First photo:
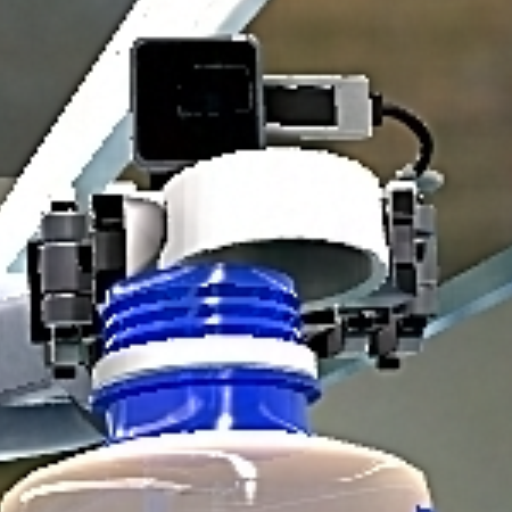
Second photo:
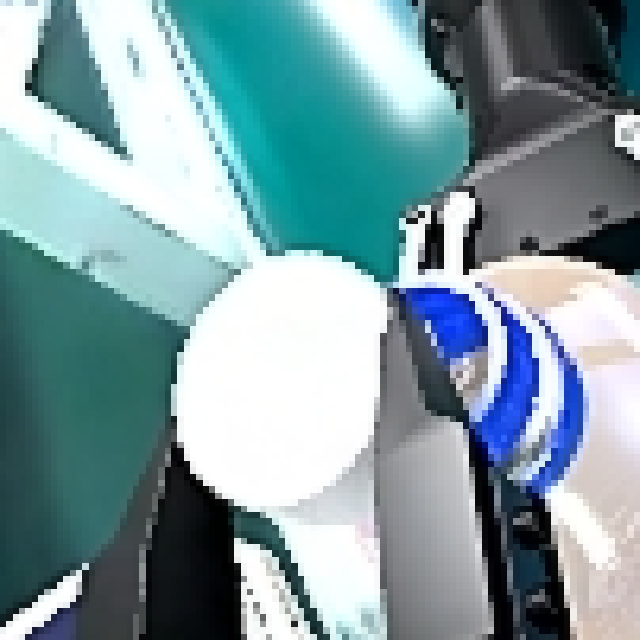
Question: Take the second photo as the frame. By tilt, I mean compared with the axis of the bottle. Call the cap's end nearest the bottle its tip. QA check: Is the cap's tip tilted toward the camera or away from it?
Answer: The tip is tilted 3° away from the camera.

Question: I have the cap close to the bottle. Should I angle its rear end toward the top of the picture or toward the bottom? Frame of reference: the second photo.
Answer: Top

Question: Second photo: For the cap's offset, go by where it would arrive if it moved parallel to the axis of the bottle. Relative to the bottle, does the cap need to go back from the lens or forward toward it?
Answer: Forward toward the lens, 6 mm.

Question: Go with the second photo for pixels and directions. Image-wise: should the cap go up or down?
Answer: Up

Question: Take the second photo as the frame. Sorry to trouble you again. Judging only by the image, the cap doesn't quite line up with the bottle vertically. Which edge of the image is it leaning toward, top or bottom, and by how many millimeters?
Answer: Bottom, 11 mm

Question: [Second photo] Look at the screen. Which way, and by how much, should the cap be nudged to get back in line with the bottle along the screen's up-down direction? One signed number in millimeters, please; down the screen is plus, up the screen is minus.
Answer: -11 mm
